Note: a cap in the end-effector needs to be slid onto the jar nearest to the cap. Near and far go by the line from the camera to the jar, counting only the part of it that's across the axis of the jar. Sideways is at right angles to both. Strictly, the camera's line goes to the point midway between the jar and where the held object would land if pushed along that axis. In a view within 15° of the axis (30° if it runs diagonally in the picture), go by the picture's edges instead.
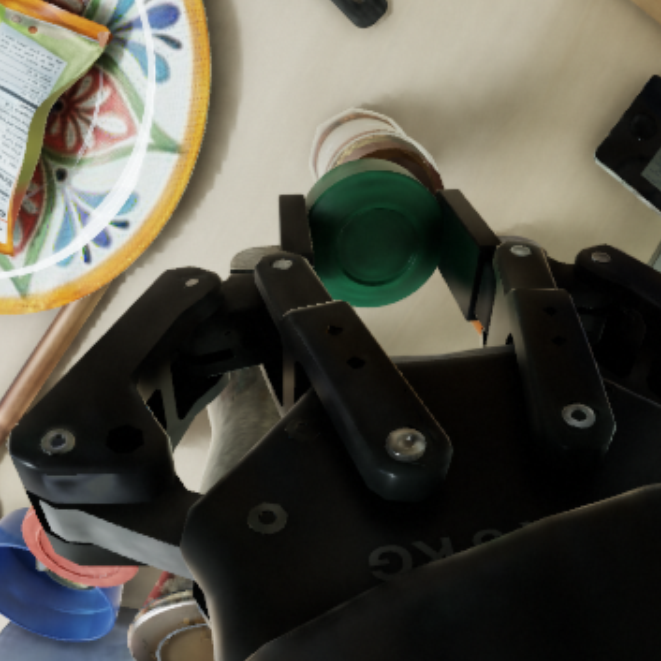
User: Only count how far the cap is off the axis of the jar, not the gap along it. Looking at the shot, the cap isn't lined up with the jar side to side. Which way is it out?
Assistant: Left
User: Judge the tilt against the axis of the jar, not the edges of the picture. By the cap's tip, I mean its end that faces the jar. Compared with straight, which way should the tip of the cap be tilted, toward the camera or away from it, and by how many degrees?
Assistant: Away from the camera, 6°
